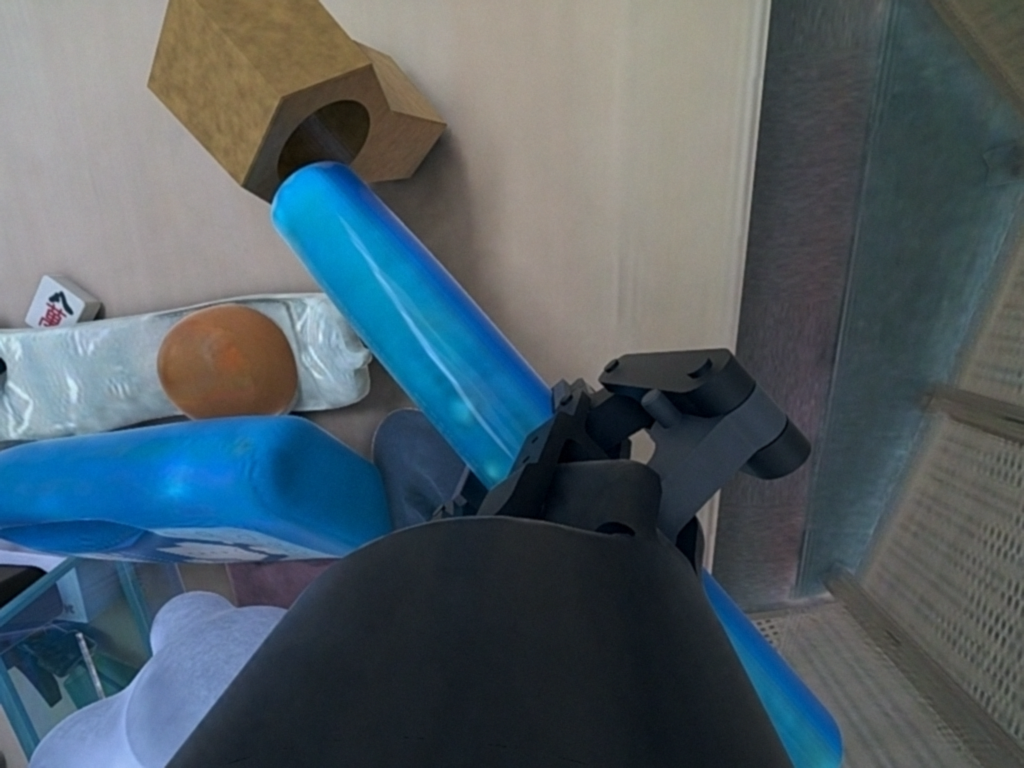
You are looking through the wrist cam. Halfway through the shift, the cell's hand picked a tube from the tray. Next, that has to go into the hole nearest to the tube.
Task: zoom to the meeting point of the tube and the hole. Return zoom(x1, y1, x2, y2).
zoom(180, 0, 730, 550)
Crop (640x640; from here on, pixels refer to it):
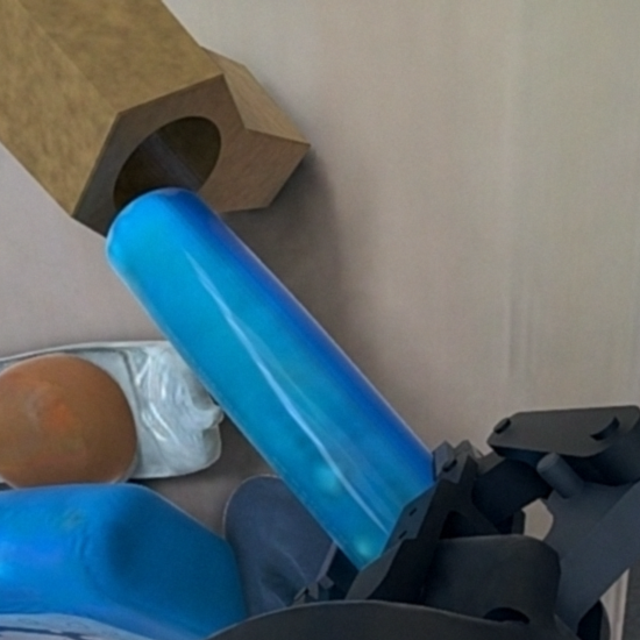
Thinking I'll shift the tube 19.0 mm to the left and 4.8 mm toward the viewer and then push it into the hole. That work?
Not yet. That move goes the wrong way. Swing the tube's back end 14° away from the viewer, pivoting on its leading end. Move the tube 19.0 mm to the right and 4.8 mm toward the viewer. Then slide it straight in.
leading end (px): (159, 235)
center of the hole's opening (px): (170, 173)
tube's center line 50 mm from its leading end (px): (239, 328)
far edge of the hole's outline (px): (189, 199)
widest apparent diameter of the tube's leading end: 113 px
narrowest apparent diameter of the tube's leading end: 82 px
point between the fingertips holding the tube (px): (407, 513)
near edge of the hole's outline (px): (144, 139)
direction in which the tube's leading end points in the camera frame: [-0.65, -0.75, 0.12]
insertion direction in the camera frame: [-0.66, -0.74, -0.13]
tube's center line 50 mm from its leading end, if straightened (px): (249, 334)
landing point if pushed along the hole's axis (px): (137, 211)
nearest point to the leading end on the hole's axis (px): (192, 197)
